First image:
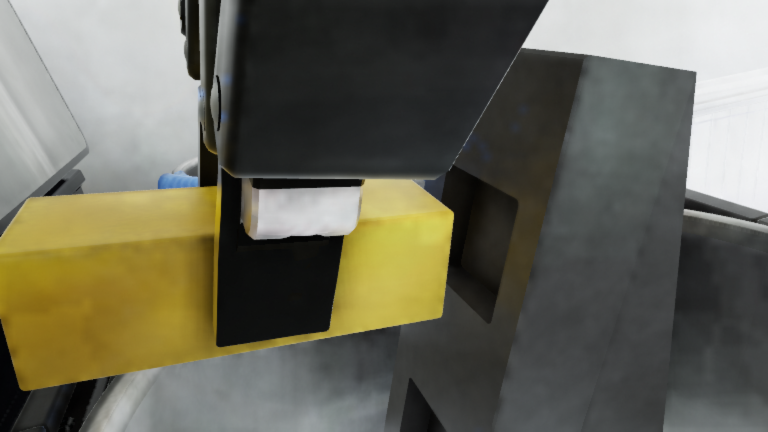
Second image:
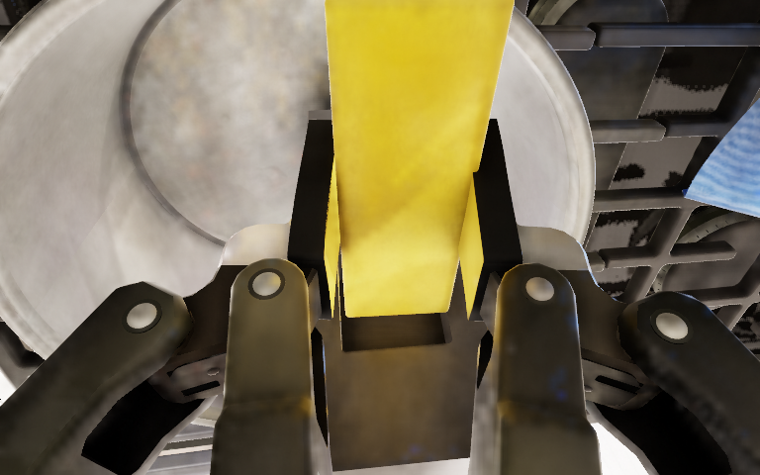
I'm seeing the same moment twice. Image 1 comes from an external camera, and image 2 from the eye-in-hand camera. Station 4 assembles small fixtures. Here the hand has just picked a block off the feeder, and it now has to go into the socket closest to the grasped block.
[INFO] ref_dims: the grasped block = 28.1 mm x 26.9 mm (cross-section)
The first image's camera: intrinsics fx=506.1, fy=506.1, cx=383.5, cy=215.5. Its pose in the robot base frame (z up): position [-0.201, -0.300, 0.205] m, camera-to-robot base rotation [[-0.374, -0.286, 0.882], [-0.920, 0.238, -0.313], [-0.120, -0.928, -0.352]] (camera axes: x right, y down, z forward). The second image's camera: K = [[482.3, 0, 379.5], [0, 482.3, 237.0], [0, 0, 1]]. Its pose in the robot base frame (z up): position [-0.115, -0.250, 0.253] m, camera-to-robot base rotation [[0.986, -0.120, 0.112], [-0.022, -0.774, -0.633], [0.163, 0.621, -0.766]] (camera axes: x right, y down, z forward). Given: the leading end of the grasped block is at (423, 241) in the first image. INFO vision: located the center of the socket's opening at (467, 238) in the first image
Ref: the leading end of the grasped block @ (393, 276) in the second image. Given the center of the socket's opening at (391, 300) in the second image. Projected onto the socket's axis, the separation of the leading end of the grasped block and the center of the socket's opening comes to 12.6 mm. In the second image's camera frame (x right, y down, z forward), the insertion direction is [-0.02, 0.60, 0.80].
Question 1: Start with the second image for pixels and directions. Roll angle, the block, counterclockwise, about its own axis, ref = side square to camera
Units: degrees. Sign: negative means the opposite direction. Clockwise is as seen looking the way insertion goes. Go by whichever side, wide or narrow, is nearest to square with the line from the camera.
+8
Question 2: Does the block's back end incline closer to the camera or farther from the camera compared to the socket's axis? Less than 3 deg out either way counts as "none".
Farther
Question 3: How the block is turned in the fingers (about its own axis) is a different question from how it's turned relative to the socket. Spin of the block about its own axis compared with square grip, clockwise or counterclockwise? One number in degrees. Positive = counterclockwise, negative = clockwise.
+6
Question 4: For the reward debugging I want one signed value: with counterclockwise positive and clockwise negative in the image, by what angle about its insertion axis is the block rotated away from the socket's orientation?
-2°
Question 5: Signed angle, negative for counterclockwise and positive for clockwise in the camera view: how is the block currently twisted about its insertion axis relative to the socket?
2°
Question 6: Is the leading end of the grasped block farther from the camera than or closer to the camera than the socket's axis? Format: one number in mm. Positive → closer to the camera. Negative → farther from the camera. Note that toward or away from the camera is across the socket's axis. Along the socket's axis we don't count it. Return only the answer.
-0.5
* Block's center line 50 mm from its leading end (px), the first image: (206, 266)
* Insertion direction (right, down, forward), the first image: [0.92, 0.00, 0.39]
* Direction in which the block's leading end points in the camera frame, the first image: [0.93, -0.09, 0.35]
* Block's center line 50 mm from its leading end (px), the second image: (401, 132)
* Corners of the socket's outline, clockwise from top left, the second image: (336, 261), (435, 254), (453, 343), (341, 352)
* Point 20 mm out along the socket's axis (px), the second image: (394, 264)
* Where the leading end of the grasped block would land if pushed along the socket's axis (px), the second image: (391, 298)
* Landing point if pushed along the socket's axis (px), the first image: (467, 240)
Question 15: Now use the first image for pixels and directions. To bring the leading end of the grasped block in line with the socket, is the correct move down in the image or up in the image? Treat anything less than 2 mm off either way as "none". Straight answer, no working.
none
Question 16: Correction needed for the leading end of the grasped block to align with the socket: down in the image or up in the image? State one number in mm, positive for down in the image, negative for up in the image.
-0.5
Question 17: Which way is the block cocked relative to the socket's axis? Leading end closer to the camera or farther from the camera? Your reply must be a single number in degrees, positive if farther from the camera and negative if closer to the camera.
-3
